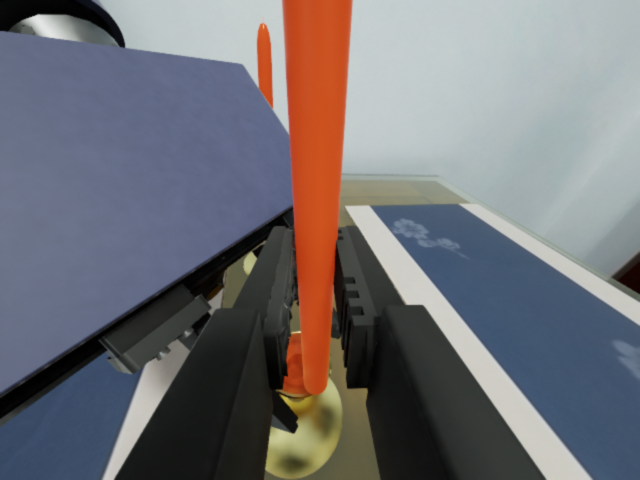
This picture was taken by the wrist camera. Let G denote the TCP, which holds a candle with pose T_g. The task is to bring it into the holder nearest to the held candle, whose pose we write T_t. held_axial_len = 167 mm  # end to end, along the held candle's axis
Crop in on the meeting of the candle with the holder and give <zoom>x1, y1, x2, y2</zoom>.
<zoom>190, 240, 430, 480</zoom>
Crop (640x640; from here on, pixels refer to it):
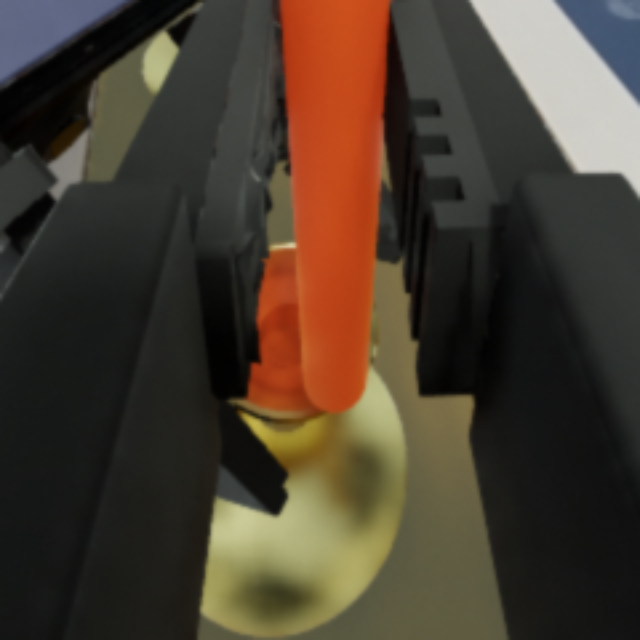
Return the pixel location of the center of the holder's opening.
(290, 320)
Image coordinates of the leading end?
(335, 379)
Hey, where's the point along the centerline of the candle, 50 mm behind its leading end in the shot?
(335, 218)
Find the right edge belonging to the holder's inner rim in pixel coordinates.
(367, 330)
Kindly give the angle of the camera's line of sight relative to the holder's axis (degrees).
27°
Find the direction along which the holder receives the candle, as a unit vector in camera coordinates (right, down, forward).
[-0.09, 0.81, 0.57]
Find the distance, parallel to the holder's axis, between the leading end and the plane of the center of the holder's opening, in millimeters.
0.5 mm
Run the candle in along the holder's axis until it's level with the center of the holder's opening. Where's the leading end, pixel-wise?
(334, 380)
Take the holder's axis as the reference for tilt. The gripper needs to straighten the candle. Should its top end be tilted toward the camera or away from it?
away
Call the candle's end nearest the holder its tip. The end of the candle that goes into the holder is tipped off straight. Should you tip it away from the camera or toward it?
toward
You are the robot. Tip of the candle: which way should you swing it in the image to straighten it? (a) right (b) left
b
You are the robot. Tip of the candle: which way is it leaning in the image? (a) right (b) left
a
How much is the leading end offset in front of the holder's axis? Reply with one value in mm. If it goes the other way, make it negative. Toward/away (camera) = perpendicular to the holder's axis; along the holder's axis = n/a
+10.0
